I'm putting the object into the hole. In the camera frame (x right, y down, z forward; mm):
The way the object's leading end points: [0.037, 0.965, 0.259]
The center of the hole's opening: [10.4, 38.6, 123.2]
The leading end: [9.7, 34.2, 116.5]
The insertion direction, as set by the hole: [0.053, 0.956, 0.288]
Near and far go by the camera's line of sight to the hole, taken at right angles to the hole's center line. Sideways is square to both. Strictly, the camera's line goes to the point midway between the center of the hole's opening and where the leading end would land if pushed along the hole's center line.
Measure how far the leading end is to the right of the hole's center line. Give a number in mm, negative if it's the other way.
0.0

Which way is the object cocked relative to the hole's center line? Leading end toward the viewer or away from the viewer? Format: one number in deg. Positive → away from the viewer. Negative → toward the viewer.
-2

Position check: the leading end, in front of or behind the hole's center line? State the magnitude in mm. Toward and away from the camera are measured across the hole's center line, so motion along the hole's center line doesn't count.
In front, 5.2 mm

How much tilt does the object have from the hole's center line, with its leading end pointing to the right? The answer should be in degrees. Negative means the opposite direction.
-1
